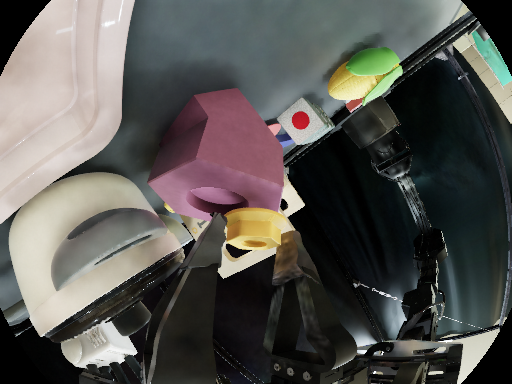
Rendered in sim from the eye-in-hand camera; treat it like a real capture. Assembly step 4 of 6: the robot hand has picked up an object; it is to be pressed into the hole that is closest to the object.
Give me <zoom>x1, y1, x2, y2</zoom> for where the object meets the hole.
<zoom>160, 30, 390, 260</zoom>
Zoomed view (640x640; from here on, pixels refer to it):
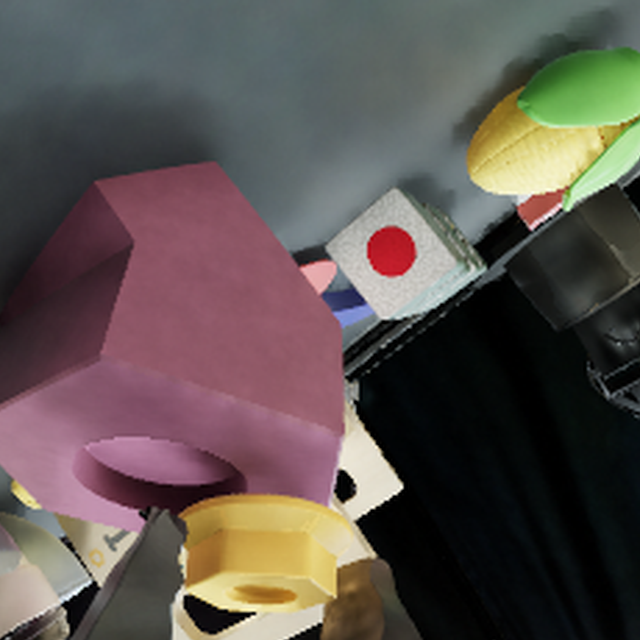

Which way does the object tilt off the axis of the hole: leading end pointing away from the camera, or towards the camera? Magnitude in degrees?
away, 3 deg
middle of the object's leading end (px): [263, 532]
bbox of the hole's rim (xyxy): [71, 437, 248, 515]
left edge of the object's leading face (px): [175, 523]
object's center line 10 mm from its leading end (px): [261, 580]
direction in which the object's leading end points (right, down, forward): [0.04, -0.85, 0.52]
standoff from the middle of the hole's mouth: 8.7 mm
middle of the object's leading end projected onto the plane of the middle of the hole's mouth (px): [265, 491]
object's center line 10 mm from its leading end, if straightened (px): [260, 581]
